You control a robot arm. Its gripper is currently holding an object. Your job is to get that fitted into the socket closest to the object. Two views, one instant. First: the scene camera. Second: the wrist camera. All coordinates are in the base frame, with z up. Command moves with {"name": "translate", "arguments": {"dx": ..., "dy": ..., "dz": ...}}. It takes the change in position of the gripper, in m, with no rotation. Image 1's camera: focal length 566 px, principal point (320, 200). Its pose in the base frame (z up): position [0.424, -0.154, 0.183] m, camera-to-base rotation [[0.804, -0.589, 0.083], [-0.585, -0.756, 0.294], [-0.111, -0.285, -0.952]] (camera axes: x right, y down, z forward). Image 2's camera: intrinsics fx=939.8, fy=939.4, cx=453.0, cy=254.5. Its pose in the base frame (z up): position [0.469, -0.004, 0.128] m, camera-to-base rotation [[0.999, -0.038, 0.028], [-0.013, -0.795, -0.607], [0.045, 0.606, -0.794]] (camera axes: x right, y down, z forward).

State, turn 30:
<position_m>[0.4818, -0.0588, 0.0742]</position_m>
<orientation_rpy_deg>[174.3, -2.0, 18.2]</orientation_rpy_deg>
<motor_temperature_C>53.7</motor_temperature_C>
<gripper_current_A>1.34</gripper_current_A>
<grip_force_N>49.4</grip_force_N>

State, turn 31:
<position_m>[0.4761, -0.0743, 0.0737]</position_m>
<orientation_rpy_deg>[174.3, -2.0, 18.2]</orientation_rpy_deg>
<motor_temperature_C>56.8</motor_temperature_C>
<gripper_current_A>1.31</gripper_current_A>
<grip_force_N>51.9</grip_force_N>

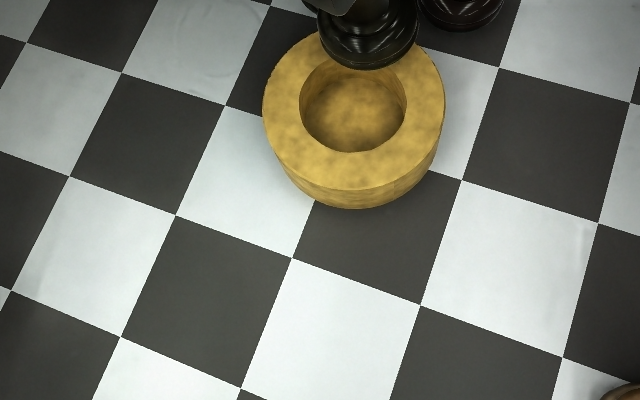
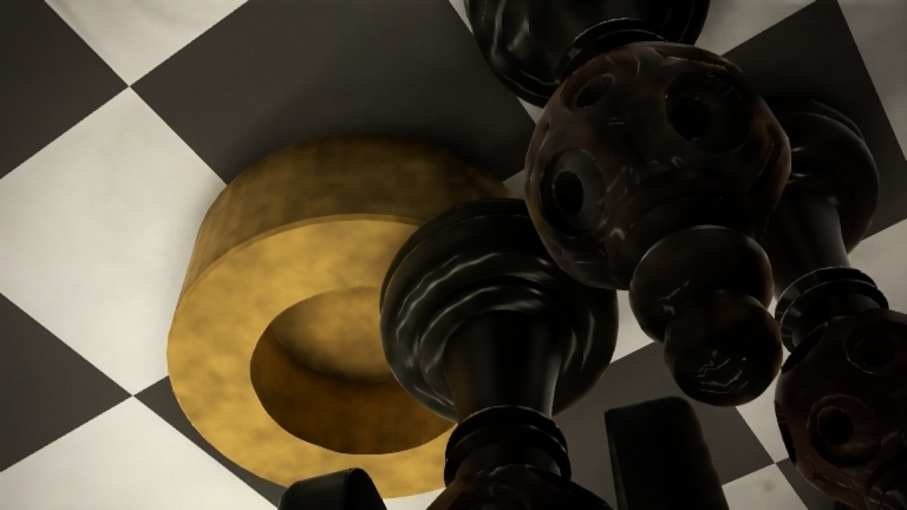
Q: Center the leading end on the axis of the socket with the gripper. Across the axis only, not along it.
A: {"name": "translate", "arguments": {"dx": -0.0171, "dy": -0.0144, "dz": 0.0000}}

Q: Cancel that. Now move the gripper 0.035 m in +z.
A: {"name": "translate", "arguments": {"dx": 0.0000, "dy": 0.0000, "dz": 0.0350}}
